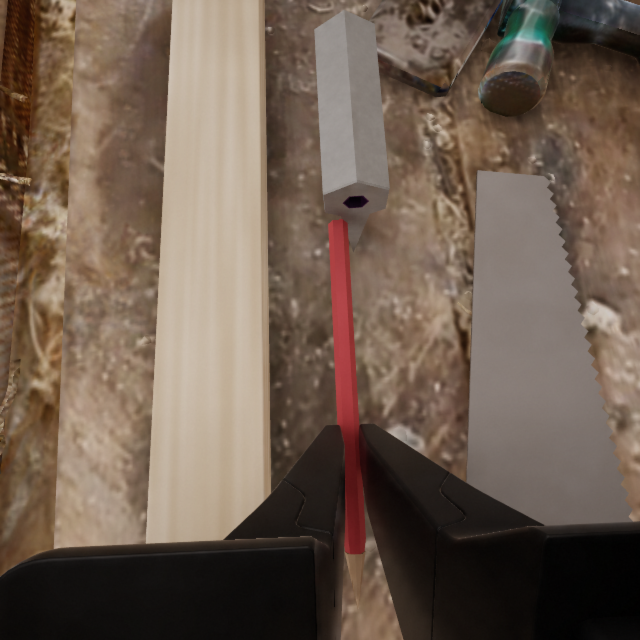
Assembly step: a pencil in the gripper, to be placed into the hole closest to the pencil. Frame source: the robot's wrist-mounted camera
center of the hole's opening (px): (355, 202)
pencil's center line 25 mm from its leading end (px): (341, 300)
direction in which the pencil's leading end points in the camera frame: [-0.04, -0.97, 0.23]
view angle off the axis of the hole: 61°
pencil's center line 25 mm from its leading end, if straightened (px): (342, 301)
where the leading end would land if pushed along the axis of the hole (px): (337, 216)
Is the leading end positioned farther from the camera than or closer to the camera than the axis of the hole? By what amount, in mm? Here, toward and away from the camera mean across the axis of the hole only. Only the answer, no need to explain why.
7.6 mm farther
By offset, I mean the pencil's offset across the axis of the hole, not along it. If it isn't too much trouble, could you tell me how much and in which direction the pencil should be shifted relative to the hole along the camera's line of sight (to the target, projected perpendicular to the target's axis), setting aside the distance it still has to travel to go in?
7.6 mm toward the camera
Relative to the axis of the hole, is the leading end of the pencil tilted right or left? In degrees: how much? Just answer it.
0°
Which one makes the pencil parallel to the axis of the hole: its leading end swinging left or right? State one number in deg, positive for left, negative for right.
0
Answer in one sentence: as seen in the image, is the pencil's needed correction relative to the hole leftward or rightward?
Its needed correction is rightward.
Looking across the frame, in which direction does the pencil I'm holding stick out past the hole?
To the left.
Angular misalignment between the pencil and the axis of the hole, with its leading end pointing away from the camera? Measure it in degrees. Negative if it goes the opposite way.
+1
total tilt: 1°
